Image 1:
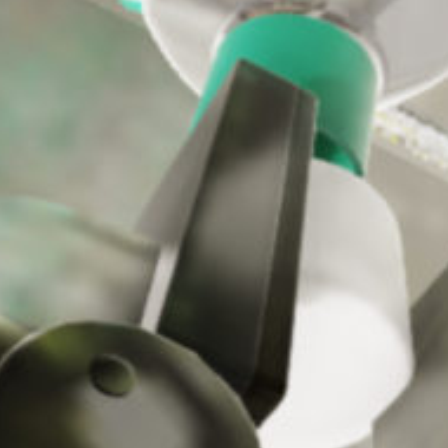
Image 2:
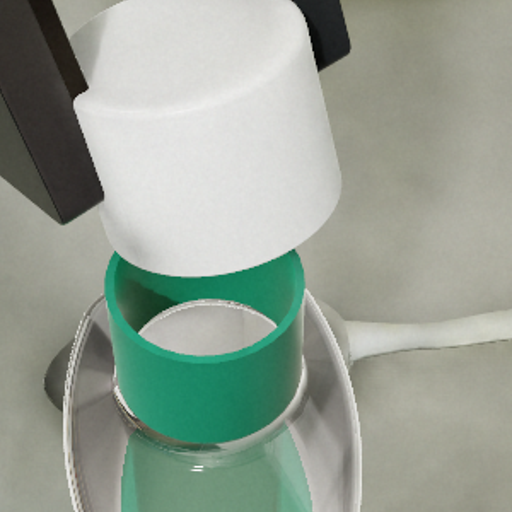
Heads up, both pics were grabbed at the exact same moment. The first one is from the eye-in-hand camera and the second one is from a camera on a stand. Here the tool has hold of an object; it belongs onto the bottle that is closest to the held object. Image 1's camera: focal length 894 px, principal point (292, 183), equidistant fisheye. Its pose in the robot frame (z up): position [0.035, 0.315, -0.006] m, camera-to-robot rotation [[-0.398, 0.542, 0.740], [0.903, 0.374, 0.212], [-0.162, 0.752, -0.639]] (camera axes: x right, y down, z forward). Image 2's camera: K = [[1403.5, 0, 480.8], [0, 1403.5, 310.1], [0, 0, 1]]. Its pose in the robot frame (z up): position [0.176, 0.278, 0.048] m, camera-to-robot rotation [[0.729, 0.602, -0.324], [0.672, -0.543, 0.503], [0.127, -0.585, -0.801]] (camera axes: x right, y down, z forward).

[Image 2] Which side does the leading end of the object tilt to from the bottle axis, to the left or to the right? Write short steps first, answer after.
Leading end at (224, 201)
10 mm back along its center line: (199, 116)
If it were straight, that would be at (222, 131)
The difference has a component of 21.9 px to the left
At about 10.94 px/mm, that's 21.9 / 10.94 = 2.0 mm
Its back end leans asin(2.0 / 10) = 12° that way, so its leading end points to the right
Final answer: right
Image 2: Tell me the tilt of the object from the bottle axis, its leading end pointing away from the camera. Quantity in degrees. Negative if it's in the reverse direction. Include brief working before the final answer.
Leading end at (224, 201)
10 mm back along its center line: (199, 116)
If it were straight, that would be at (222, 131)
The difference has a component of 19.7 px further from the camera
At about 7.9 px/mm, that's 19.7 / 7.9 = 2.5 mm
Its back end leans asin(2.5 / 10) = 14° that way, so its leading end points nearer to the camera
Final answer: -14
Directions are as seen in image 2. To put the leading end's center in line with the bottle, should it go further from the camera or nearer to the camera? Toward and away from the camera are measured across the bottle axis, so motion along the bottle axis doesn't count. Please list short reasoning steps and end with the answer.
Image 2: leading end at (224, 201), bottle at (205, 281)
Image 1: leading end at (287, 252), bottle at (272, 174)
Let g be the gap along the axis, d the offset away from image 2's camera, and s the offset to the right in image 2
s ≈ 2.2 mm
In image 2 it looks 7.7 mm out along the axis: 0.6 g + 0.8 d - 0.01 s = 7.7
In image 1 it looks 7.4 mm out along the axis: 0.77 g - 0.38 d + 0.52 s = 7.4
Solving: g = 9.4 mm, d = 2.6 mm
Final answer: nearer
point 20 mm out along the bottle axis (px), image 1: (235, 330)
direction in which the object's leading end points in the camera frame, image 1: [0.02, -0.54, 0.84]
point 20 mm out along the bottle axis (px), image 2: (199, 148)
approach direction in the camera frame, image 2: [-0.13, 0.58, 0.80]
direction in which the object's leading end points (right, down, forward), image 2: [0.11, 0.75, 0.65]
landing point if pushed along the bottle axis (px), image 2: (226, 260)
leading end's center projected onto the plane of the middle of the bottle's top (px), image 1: (301, 182)
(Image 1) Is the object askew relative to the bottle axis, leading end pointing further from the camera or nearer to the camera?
further
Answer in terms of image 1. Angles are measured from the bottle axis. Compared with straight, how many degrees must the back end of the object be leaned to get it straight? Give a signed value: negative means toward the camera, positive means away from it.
+18°
